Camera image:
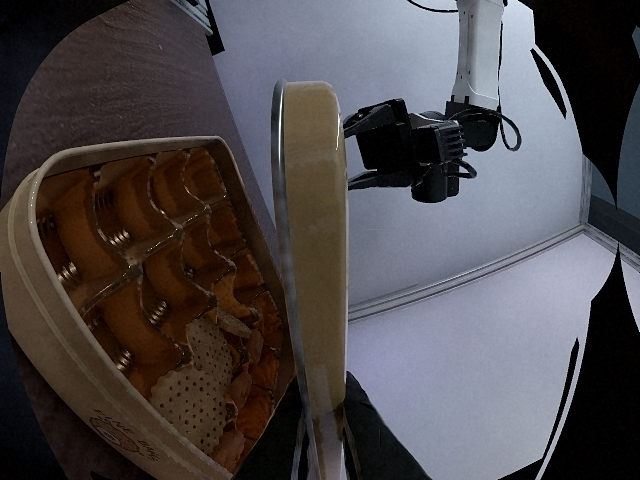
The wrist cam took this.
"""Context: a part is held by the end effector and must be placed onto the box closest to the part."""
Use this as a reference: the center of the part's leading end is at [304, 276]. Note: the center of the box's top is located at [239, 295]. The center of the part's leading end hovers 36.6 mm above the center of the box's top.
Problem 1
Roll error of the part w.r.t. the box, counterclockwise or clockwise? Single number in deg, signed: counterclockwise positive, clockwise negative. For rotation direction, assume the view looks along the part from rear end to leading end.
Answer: 4
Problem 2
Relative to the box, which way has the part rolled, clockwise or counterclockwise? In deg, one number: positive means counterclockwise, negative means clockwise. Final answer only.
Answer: 4
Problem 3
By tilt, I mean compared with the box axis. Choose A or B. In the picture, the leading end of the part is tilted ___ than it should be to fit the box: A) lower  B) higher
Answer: B
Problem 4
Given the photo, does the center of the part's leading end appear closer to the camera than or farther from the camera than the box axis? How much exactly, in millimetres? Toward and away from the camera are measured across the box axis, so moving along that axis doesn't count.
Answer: Farther, 11.8 mm
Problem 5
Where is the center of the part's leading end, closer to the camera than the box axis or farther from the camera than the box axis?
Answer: Farther
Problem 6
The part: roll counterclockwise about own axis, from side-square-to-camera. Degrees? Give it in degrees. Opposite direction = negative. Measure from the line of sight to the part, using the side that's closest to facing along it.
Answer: 32
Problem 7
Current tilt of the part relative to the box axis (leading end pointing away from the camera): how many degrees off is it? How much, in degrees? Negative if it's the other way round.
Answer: -8
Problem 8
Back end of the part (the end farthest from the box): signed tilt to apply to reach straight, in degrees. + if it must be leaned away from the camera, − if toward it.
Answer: -8°
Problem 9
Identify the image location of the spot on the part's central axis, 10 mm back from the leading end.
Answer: [322, 275]
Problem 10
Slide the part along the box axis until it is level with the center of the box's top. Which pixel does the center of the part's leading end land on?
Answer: [247, 292]
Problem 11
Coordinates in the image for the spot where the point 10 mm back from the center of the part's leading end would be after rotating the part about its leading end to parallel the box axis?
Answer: [321, 271]
